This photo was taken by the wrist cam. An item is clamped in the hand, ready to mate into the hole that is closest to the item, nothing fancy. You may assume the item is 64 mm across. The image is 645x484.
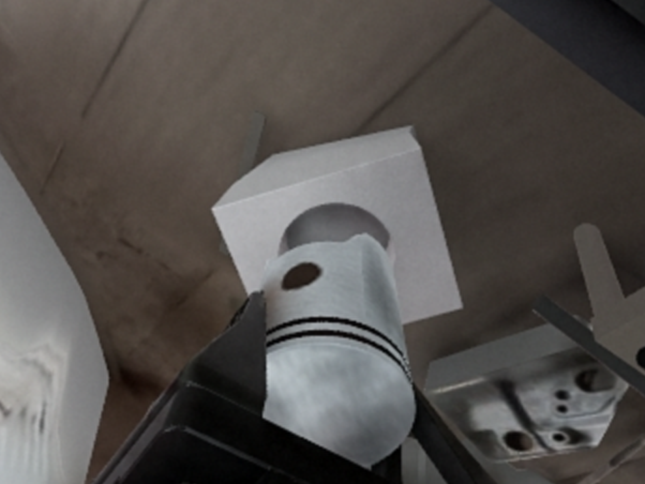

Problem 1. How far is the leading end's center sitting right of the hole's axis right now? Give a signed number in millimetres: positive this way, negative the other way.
-3.1

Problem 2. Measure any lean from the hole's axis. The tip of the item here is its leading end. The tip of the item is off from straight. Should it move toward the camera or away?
away

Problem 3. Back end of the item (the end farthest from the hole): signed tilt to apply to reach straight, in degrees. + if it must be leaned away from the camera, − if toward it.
-7.5°

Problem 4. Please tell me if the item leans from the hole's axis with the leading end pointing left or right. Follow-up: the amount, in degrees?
Left, 0.9 degrees

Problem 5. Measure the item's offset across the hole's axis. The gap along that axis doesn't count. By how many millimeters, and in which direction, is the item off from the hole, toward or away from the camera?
6.7 mm toward the camera
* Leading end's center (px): x=329, y=279
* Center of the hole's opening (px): x=336, y=258
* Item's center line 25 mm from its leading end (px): x=327, y=314
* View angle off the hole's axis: 26.6 degrees
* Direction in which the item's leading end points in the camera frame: [-0.03, -0.41, 0.91]
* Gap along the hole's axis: 37.3 mm
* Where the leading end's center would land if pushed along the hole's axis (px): x=332, y=247
